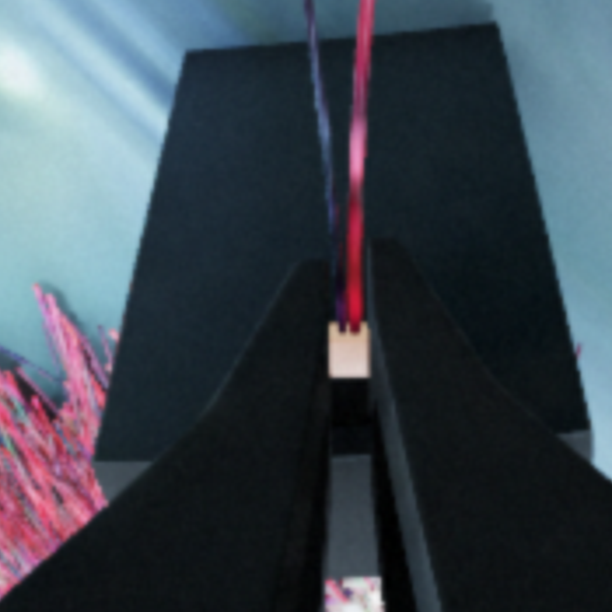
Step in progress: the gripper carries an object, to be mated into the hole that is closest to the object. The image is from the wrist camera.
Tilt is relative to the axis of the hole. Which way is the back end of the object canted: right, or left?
It's canted right.

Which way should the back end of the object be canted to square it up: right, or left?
It should be canted left.

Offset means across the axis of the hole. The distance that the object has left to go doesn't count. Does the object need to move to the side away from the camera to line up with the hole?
Yes
